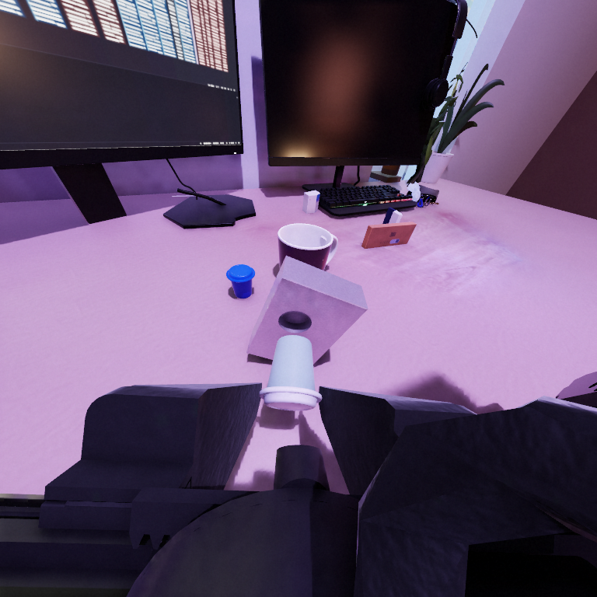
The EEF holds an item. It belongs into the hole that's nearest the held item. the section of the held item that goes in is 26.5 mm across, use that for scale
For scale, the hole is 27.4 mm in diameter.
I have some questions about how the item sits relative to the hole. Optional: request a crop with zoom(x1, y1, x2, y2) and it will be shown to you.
zoom(220, 240, 390, 410)
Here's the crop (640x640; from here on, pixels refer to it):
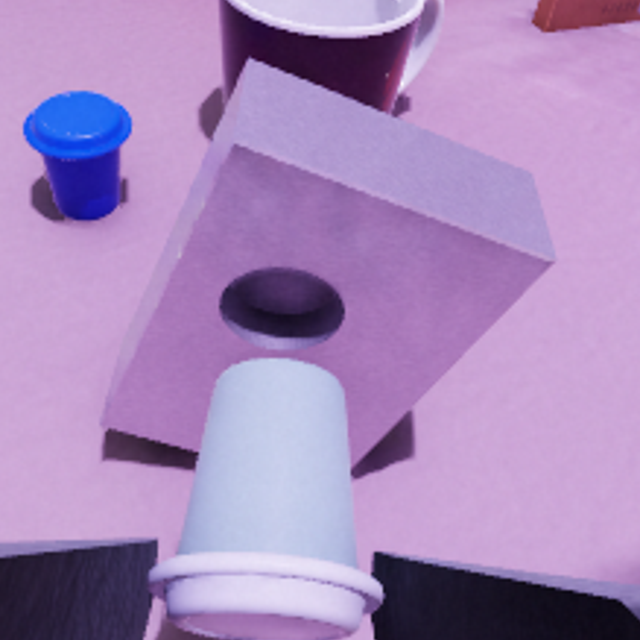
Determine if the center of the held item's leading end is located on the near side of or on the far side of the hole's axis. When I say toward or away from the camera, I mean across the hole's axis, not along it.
near side
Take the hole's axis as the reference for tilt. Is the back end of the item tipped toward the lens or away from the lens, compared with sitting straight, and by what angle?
Away from the lens, 9.9°
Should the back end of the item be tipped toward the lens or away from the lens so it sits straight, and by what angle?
Toward the lens, 9.9°
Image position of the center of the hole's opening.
(281, 311)
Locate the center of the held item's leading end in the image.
(280, 384)
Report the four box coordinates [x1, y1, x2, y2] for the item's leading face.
[216, 354, 343, 410]
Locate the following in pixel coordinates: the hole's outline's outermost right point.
(344, 316)
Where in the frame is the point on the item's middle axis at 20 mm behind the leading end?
(272, 490)
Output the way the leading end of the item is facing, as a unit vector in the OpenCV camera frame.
[0.05, -0.79, 0.61]
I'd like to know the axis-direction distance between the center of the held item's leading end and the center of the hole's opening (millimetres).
22
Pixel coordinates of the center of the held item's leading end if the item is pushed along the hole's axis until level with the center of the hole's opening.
(286, 297)
